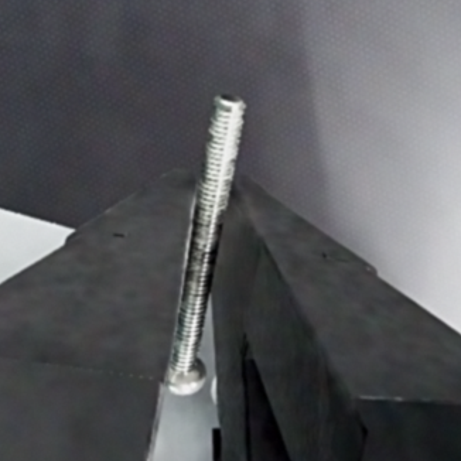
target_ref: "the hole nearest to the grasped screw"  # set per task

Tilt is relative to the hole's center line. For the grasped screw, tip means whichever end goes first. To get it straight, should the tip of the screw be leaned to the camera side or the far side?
Lean it 26.7° to the far side.

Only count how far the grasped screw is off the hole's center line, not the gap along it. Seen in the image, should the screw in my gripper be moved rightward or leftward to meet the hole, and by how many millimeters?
Rightward, 9 mm

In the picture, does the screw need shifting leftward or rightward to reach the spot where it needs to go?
It needs shifting rightward.

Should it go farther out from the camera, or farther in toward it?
Farther out from the camera, 2 mm.

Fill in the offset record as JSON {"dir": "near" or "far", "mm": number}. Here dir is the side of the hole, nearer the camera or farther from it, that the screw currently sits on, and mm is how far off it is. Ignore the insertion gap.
{"dir": "near", "mm": 2}

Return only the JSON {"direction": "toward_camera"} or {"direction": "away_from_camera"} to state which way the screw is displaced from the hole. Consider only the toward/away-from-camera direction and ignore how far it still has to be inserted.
{"direction": "toward_camera"}

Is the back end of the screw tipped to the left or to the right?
right

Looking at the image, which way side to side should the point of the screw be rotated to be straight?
Right

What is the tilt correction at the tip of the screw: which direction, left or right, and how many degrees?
Right, 6.0°
